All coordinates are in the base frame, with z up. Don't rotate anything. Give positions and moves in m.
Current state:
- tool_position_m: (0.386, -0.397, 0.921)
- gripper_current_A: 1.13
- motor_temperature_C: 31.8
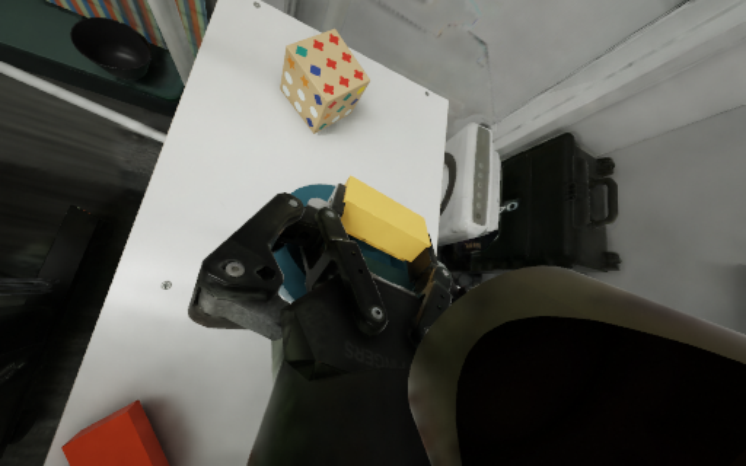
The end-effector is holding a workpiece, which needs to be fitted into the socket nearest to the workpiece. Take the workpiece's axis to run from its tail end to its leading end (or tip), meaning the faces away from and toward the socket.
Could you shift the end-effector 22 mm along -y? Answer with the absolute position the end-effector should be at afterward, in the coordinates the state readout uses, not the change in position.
(0.386, -0.419, 0.921)
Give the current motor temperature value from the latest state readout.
31.8 C
